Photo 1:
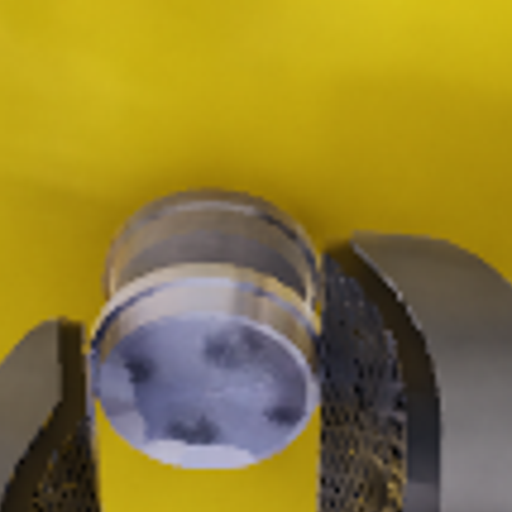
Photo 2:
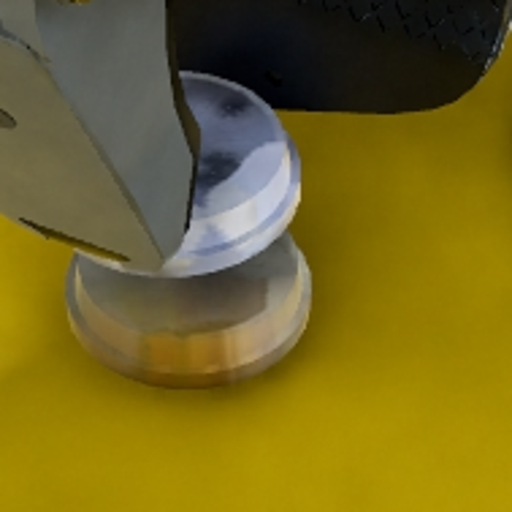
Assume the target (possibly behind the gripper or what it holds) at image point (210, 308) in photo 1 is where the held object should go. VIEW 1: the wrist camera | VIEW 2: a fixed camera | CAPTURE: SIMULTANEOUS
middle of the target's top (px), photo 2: (189, 259)

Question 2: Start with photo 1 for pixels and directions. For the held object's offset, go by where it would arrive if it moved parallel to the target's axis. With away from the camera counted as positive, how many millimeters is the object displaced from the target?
-1.7 mm

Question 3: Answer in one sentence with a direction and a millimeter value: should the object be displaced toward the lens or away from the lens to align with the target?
It should be displaced 1.7 mm away from the lens.
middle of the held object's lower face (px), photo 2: (173, 191)
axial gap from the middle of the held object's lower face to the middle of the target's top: 9.0 mm
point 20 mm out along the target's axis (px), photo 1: (207, 439)
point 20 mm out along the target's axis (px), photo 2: (187, 114)
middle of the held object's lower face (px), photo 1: (208, 352)
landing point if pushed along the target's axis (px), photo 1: (209, 297)
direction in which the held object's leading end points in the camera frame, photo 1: [0.04, -0.58, 0.82]
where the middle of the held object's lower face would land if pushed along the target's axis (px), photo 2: (174, 254)

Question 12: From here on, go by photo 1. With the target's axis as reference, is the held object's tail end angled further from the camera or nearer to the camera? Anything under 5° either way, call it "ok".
ok

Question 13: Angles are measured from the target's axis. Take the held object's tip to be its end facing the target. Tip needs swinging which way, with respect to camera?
Toward the camera.

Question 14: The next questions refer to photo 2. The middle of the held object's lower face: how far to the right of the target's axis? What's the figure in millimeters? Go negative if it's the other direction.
-1.5
